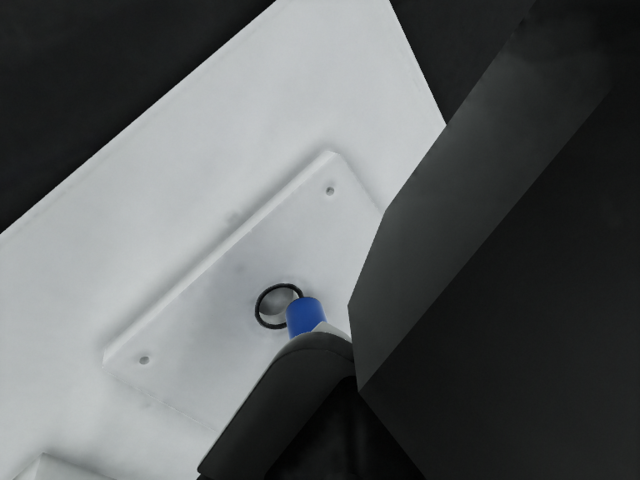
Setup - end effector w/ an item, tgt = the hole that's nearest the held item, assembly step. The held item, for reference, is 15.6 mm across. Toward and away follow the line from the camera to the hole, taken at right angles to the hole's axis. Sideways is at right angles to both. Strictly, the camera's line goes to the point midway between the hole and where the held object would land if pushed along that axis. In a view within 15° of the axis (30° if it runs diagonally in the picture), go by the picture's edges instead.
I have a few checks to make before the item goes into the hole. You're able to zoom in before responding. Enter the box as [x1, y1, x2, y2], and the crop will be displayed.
[250, 240, 380, 370]
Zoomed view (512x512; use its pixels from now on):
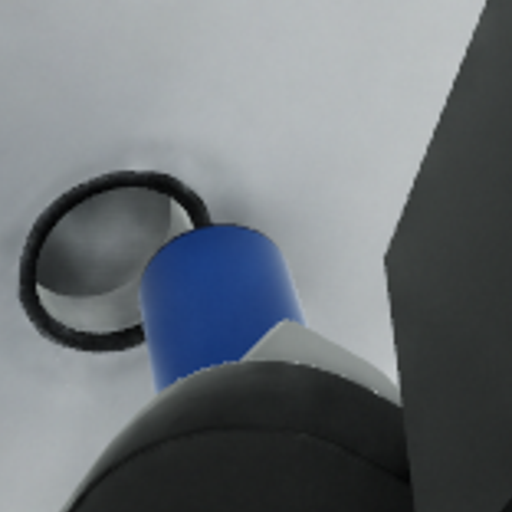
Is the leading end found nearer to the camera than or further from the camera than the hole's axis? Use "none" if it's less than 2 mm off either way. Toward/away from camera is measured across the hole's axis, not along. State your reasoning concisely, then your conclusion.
Leading end at [214, 284], hole at [118, 263]
Gap along the axis ≈ 2.4 mm
Pushed straight in, it lands at [205, 272]
Its miss has a component of 57.1 px further from the camera
Scale that way ≈ 7.94 px/mm
Offset = 57.1 / 7.94 = 7.2 mm
So: further
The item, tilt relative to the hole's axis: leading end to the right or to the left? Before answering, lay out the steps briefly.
Leading end at [214, 284]
10 mm back along its center line: [229, 347]
If it were straight, that would be at [251, 337]
The difference has a component of 24.2 px to the left
At about 10.52 px/mm, that's 24.2 / 10.52 = 2.3 mm
Its tail end leans asin(2.3 / 10) = 13° that way, so its leading end points to the right
So: right
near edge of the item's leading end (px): [180, 230]
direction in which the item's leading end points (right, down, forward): [-0.19, -0.44, 0.88]
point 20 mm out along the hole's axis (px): [186, 375]
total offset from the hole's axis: 9.9 mm
